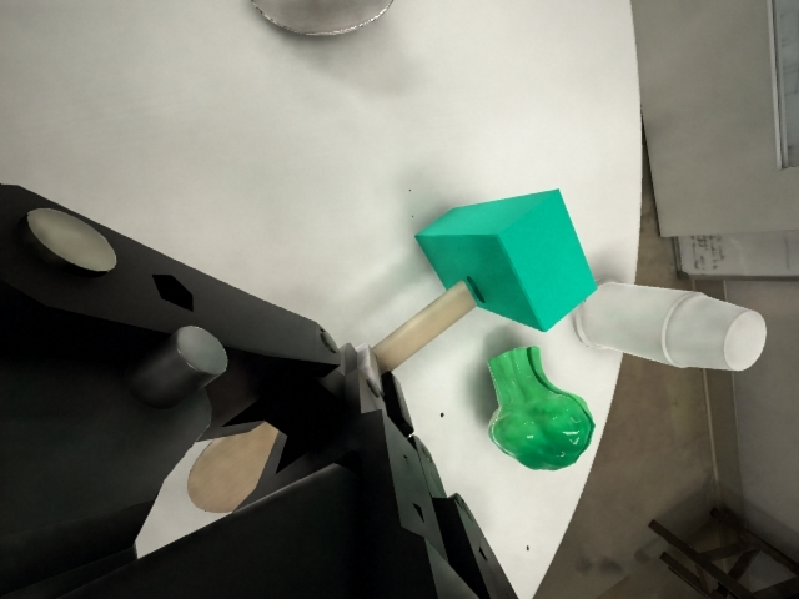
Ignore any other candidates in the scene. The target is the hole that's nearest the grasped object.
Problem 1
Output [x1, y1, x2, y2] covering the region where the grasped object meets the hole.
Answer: [370, 220, 530, 380]
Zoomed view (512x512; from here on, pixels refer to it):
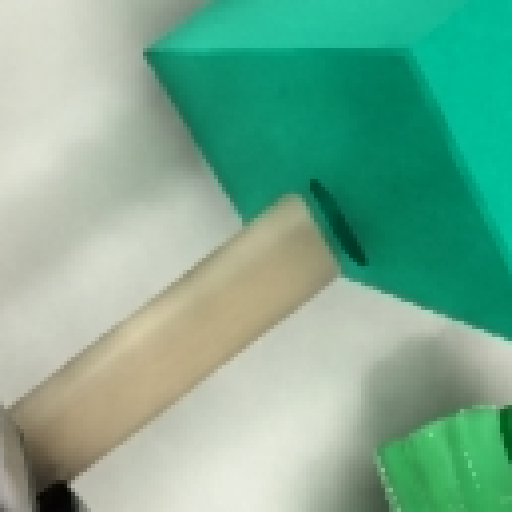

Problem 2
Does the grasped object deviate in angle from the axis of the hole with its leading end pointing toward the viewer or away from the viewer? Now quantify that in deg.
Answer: 0 deg

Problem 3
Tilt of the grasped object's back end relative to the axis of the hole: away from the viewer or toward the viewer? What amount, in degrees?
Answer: 0 deg

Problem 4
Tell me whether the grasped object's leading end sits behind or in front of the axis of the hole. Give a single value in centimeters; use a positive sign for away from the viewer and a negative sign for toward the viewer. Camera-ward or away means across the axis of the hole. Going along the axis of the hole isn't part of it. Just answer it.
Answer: 0.04

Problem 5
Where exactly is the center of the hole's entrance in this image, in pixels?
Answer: (338,223)

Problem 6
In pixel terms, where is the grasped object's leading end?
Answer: (319,232)

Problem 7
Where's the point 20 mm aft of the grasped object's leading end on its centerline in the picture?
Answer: (203,321)

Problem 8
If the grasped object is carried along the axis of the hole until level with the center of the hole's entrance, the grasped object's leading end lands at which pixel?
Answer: (334,220)

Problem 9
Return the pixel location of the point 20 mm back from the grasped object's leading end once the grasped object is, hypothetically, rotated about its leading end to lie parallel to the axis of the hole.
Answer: (203,321)

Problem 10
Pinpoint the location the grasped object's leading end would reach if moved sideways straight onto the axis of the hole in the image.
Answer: (322,235)

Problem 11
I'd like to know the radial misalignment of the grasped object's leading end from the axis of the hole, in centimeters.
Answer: 0.07
